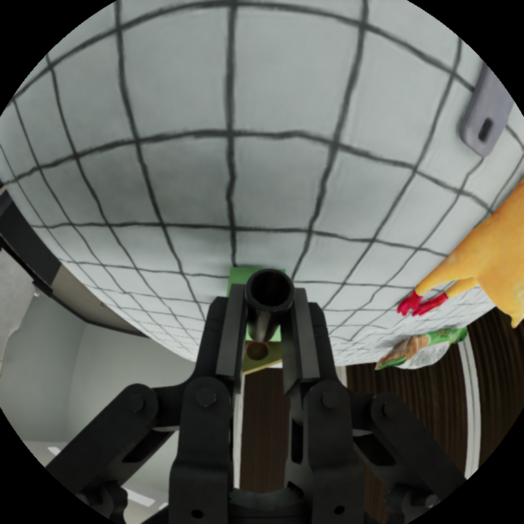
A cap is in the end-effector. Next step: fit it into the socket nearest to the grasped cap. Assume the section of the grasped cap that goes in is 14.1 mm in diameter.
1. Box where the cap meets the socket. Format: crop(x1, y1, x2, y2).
crop(220, 270, 330, 380)
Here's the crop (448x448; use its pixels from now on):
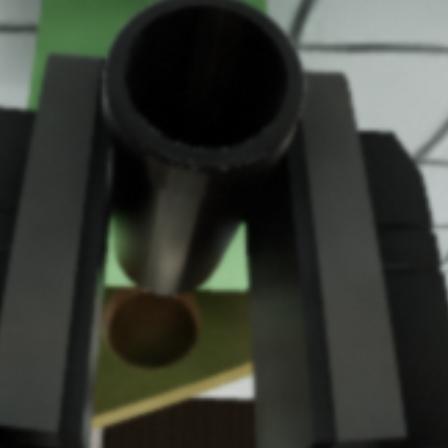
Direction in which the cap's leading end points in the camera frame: [-0.07, 0.60, 0.80]
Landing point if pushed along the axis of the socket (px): (169, 325)
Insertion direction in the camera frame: [0.00, 0.59, 0.81]

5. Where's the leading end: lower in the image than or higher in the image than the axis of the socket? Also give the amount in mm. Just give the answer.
Lower, 0.5 mm

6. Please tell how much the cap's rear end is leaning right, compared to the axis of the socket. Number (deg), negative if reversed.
4

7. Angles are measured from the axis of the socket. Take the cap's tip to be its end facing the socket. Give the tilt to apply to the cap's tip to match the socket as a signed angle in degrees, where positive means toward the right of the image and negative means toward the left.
+4°
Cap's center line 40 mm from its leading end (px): (201, 94)
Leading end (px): (168, 244)
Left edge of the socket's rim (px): (103, 322)

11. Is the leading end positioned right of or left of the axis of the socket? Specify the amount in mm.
Right, 3.3 mm
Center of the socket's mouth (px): (151, 322)
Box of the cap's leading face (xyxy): [113, 193, 222, 297]
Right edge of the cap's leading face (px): (222, 245)
